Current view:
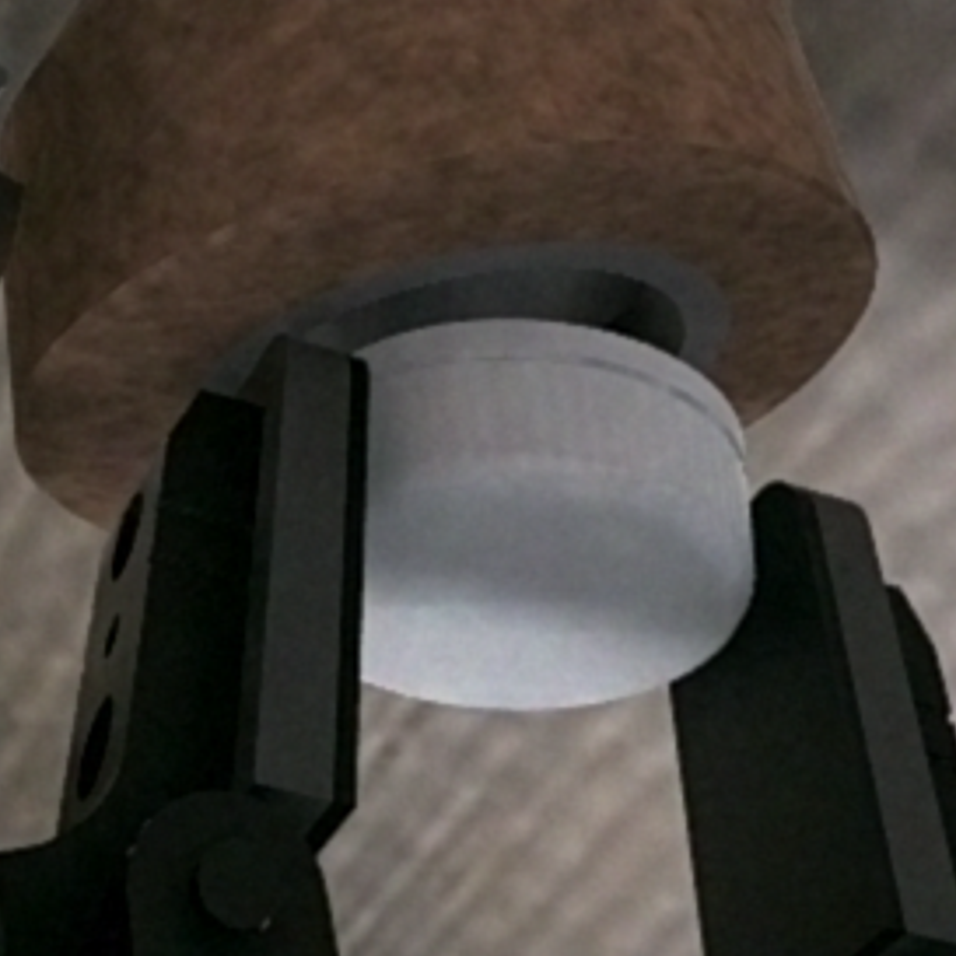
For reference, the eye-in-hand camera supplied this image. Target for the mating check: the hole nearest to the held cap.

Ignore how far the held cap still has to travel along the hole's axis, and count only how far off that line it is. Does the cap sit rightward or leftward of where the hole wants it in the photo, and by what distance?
Rightward, 3 mm
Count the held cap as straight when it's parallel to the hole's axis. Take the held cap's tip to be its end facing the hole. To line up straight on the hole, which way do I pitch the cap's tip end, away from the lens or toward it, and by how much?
Toward the lens, 11°
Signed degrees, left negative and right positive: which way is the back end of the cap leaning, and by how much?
-12°
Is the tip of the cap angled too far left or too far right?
Too far right
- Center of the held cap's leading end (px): [509, 448]
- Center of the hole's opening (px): [459, 385]
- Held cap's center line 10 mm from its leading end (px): [508, 560]
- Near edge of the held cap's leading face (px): [489, 310]
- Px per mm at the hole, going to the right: 11.7
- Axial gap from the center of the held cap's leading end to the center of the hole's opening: 7 mm
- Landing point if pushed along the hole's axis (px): [491, 373]
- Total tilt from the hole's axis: 17 degrees
